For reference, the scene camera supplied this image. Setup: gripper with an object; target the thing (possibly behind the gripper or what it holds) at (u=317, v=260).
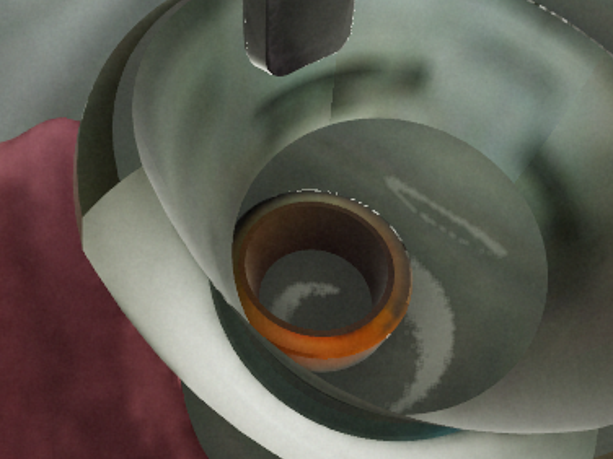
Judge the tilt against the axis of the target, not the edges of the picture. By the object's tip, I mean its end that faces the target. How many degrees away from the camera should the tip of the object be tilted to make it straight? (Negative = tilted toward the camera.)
-3°

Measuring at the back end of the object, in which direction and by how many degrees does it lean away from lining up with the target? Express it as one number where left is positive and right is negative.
-2°

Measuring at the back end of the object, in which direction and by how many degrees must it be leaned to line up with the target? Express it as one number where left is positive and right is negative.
+2°

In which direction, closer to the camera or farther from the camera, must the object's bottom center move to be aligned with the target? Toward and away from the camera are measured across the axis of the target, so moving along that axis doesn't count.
closer

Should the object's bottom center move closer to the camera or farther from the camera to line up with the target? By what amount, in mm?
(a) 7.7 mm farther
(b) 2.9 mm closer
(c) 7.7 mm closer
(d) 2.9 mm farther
c

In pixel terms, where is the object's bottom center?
[409, 231]

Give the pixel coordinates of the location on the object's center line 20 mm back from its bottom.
[441, 173]

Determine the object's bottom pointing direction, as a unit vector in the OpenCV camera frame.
[-0.12, 0.54, 0.84]

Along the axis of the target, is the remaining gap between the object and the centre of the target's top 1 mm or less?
no

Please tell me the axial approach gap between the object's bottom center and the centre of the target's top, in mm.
10.2

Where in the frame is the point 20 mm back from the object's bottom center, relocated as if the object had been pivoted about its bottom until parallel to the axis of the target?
[438, 167]

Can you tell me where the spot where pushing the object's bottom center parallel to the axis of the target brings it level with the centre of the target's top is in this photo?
[398, 254]
